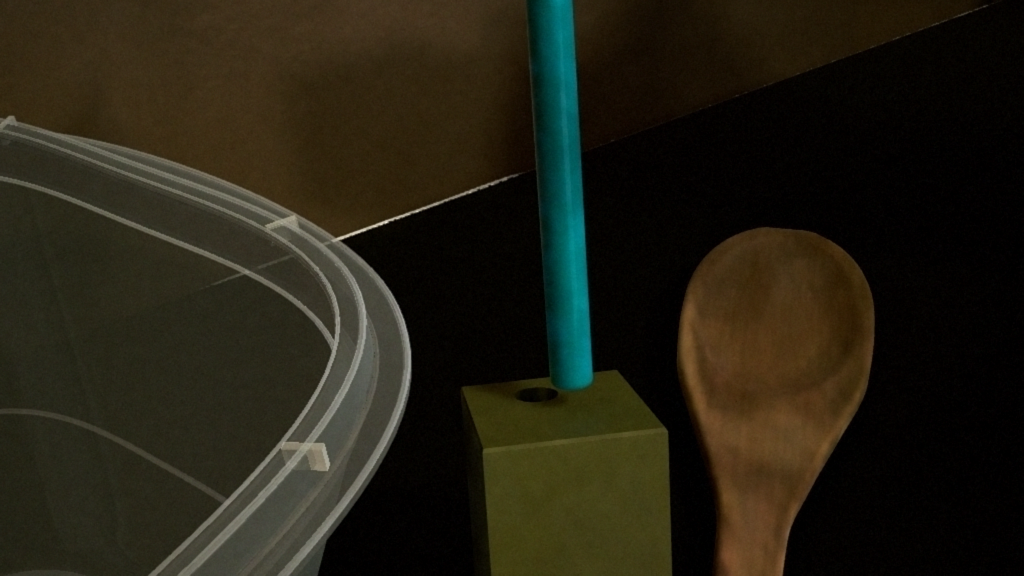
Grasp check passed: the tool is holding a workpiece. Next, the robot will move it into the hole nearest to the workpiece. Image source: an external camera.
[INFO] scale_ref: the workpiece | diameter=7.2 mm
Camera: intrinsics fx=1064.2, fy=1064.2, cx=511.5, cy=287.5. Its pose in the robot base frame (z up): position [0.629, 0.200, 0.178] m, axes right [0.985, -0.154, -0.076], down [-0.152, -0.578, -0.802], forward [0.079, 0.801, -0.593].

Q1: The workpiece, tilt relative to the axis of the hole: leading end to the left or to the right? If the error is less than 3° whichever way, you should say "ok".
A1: ok
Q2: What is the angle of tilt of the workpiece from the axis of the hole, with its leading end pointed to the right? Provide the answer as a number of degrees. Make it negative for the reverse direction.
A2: 1
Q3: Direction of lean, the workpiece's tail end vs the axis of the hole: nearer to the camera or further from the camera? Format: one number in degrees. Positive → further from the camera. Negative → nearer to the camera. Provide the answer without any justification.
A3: -1
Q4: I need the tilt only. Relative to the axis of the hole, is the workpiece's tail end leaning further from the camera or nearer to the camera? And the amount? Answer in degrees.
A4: 1° nearer
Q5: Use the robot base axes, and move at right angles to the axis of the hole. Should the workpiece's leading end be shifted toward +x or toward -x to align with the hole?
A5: -x
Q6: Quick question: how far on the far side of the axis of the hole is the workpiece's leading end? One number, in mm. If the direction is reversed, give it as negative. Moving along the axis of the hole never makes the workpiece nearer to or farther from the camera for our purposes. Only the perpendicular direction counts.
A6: -6
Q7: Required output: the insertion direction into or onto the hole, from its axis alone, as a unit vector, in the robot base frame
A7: [-0.07, -0.38, -0.92]
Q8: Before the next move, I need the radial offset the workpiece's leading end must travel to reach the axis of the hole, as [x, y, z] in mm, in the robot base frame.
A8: [-5.3, 6.9, -2.4]
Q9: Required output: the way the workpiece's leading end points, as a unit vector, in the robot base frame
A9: [-0.06, -0.36, -0.93]
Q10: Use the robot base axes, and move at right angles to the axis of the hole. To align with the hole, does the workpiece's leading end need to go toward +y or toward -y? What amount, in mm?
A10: 7 mm +y
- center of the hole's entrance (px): (536, 394)
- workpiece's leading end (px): (571, 385)
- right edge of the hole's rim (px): (558, 393)
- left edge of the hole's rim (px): (514, 395)
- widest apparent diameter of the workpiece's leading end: 43 px
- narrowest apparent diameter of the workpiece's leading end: 15 px
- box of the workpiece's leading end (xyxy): [550, 377, 593, 392]
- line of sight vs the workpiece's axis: 70°
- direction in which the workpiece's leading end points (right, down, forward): [0.07, 0.96, 0.26]
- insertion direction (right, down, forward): [0.06, 0.97, 0.24]
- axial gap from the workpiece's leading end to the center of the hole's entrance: 4 mm
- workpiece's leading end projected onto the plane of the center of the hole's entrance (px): (572, 405)
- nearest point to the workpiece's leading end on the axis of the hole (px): (535, 374)
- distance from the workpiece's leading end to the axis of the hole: 9 mm
